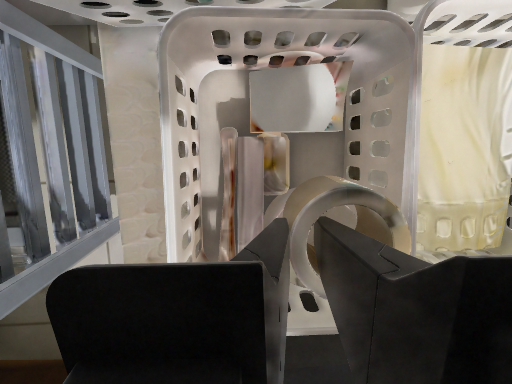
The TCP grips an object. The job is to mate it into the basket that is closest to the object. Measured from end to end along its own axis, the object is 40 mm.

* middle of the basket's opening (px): (290, 185)
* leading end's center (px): (326, 219)
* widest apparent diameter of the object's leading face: 88 px
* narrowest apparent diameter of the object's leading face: 84 px
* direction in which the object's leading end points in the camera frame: [0.03, -0.14, 0.99]
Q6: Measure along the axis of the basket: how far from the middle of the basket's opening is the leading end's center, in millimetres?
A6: Can't tell exactly when looking along the axis: probably 10 to 27 mm. A side view would help.
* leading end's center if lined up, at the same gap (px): (295, 188)
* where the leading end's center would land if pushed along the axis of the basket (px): (318, 212)
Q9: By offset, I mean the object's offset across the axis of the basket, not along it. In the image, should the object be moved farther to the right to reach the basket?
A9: No
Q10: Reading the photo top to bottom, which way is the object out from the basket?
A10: Toward the bottom
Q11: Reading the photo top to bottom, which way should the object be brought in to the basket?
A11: Toward the top
